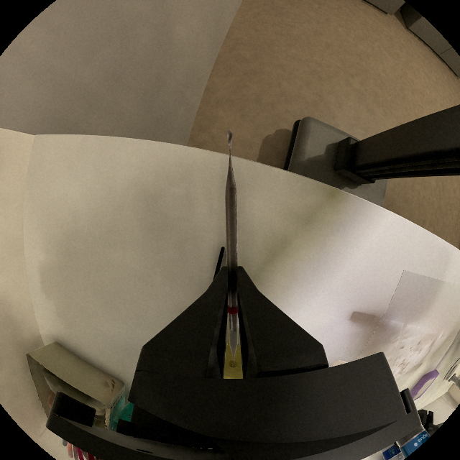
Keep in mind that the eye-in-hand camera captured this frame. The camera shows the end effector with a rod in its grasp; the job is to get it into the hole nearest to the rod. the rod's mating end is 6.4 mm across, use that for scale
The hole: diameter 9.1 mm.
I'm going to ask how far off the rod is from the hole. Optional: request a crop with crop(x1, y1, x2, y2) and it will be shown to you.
crop(190, 320, 290, 420)
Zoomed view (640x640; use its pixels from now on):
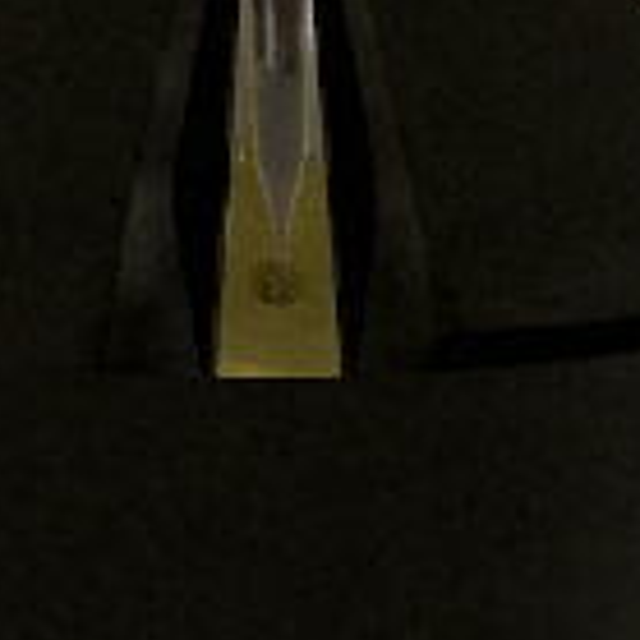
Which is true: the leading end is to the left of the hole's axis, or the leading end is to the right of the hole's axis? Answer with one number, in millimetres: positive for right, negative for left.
1.7
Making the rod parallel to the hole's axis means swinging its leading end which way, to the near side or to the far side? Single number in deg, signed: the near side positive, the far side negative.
11
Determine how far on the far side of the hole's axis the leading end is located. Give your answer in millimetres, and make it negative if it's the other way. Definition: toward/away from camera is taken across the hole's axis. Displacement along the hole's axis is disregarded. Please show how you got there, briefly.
Leading end at (282, 301), hole at (276, 283)
Gap along the axis ≈ 3.0 mm
Pushed straight in, it lands at (277, 313)
Its miss has a component of 28.8 px to the near side
Scale that way ≈ 4.92 px/mm
Offset = 28.8 / 4.92 = 5.9 mm
Final answer: -5.9
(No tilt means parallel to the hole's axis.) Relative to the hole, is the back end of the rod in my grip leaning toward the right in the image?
No
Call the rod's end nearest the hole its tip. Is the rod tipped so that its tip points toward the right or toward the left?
Its tip points toward the right.
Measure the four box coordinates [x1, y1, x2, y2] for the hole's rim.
[245, 260, 307, 306]
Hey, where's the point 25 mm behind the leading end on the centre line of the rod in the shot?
(280, 195)
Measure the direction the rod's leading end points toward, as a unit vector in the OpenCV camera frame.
[0.02, 0.96, 0.29]
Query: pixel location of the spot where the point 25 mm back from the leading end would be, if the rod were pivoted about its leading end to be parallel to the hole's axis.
(332, 180)
